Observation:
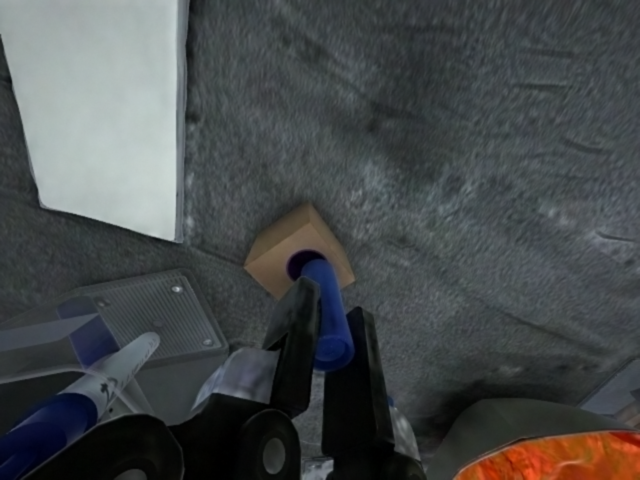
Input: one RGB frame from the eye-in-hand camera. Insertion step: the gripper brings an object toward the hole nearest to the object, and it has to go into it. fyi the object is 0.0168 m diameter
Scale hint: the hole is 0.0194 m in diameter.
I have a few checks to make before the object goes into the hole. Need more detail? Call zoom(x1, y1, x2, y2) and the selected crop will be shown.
zoom(250, 200, 430, 380)
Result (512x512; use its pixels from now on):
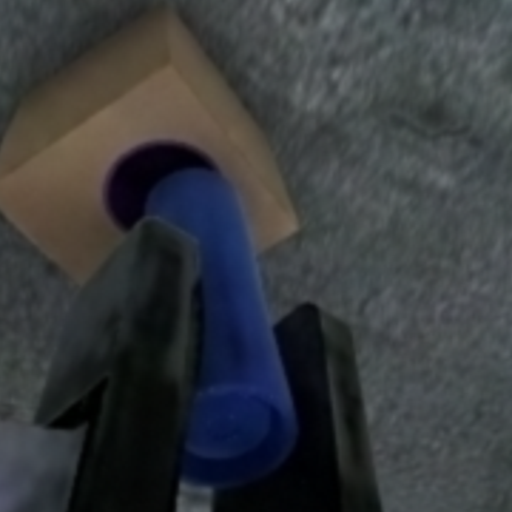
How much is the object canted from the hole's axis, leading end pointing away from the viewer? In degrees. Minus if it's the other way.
+0.4
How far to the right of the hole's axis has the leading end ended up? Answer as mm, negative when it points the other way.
+5
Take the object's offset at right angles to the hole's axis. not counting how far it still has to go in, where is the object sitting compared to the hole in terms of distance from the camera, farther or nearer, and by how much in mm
farther, 2 mm
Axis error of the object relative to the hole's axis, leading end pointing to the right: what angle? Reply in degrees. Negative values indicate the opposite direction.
-0.7
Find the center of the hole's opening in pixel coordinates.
[164, 194]
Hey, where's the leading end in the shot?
[193, 210]
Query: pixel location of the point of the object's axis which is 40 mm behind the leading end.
[220, 403]
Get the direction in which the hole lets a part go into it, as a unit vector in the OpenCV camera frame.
[-0.07, -0.42, 0.91]
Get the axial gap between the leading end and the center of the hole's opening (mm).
2 mm
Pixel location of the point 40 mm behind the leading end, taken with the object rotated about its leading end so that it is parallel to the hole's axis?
[216, 406]
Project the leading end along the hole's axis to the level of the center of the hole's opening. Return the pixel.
[192, 202]
